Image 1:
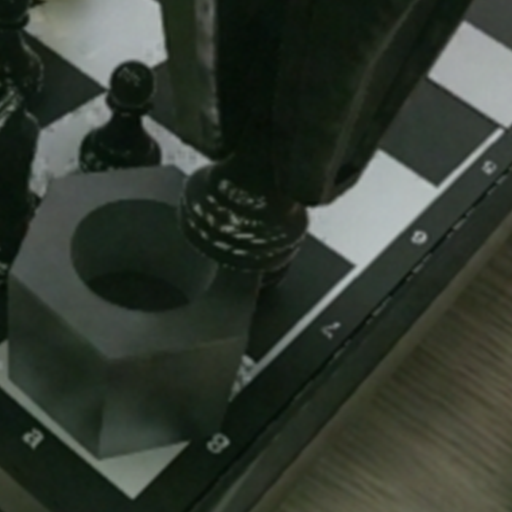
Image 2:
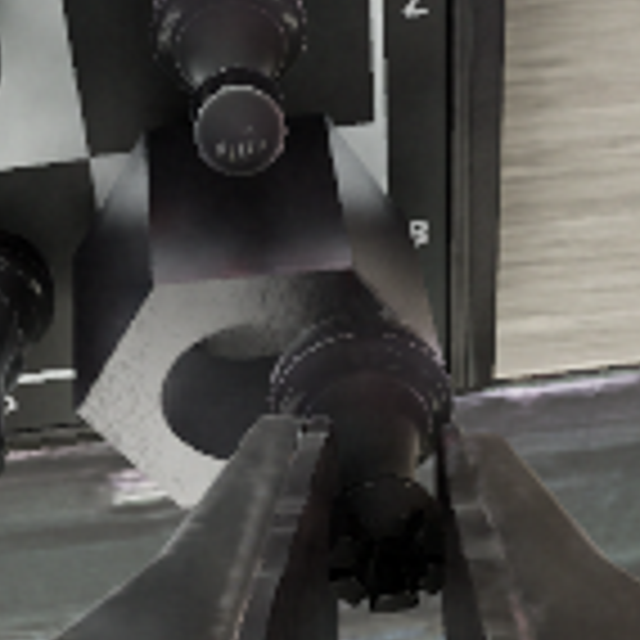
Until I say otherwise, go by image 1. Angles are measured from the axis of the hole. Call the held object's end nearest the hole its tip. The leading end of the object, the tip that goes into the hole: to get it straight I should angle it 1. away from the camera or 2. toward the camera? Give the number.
1

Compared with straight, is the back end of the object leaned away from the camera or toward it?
Away from the camera

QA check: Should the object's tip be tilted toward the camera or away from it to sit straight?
The tip should be tilted 10° away from the camera.

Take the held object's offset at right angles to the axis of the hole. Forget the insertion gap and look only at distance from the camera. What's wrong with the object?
Too far from the camera.

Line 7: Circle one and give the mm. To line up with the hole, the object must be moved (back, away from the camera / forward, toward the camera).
Forward, toward the camera, 1 mm

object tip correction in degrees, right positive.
5

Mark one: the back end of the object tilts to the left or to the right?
right

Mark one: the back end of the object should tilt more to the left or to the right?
left

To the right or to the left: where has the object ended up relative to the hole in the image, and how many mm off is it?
To the right, 12 mm

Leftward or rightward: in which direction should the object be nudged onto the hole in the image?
Leftward

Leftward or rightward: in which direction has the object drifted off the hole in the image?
Rightward
